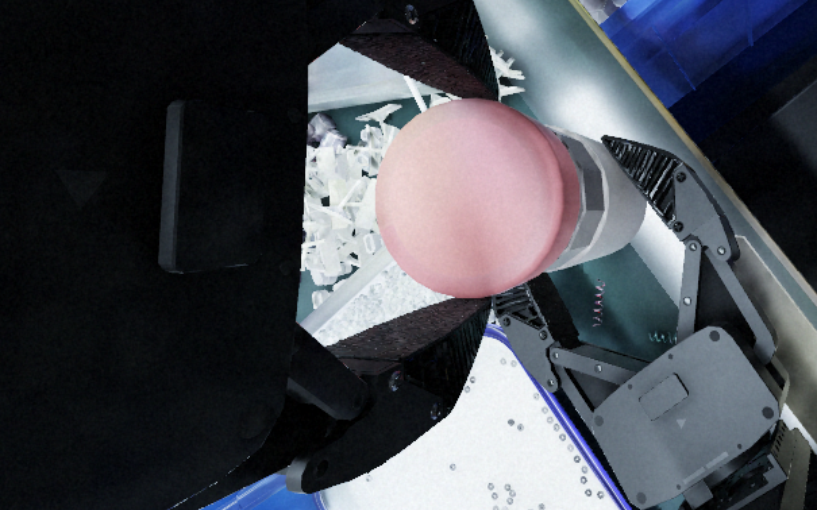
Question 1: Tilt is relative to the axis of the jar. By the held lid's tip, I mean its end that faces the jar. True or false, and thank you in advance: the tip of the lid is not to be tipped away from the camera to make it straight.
True
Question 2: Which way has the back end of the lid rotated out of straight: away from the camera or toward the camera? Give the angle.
Toward the camera, 7°
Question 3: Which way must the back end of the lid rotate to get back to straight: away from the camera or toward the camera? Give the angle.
Away from the camera, 7°
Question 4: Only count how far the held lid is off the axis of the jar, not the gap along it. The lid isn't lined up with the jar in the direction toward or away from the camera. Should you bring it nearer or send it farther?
Nearer
